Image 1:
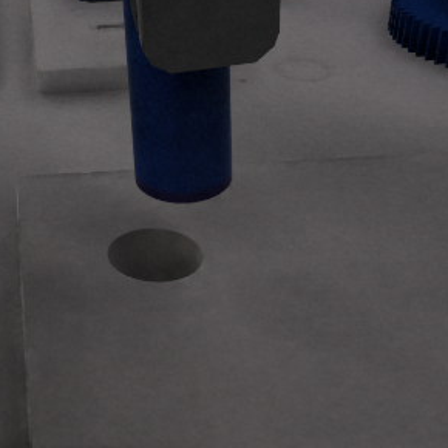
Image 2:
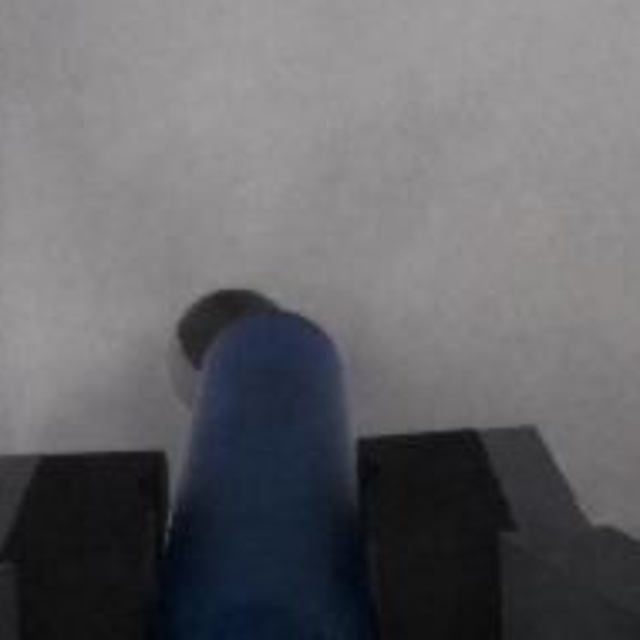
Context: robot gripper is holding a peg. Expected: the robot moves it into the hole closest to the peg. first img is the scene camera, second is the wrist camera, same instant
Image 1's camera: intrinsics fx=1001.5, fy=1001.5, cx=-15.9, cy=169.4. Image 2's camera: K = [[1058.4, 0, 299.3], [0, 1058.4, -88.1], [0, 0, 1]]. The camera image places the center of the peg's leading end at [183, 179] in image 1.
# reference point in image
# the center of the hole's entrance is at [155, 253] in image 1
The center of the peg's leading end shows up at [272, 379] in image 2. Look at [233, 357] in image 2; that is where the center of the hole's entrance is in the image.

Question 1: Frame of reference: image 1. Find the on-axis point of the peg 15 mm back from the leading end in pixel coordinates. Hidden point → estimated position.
[179, 99]
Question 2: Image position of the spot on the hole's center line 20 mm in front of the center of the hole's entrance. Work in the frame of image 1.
[157, 157]
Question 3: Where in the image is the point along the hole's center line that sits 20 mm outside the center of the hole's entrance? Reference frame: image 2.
[221, 419]
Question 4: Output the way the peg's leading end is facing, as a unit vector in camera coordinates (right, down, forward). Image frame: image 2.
[-0.01, 0.01, 1.00]
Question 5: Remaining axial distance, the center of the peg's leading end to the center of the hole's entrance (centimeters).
1.88 cm
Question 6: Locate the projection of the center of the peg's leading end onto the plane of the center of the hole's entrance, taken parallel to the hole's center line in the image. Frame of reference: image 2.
[276, 326]
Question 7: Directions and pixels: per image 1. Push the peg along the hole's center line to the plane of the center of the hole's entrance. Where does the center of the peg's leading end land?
[180, 271]
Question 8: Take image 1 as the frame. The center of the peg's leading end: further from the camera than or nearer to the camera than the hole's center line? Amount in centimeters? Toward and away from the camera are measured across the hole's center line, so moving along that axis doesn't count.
nearer, 0.50 cm
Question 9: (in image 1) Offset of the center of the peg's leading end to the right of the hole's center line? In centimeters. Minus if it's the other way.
0.45
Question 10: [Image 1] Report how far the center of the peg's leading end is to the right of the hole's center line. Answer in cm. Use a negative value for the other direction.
0.45
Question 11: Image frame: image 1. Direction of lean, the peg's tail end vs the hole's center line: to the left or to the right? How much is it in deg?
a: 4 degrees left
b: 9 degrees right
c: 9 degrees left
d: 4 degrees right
a
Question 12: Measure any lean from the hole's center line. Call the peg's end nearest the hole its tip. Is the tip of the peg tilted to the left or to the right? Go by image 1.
The tip is tilted to the right.
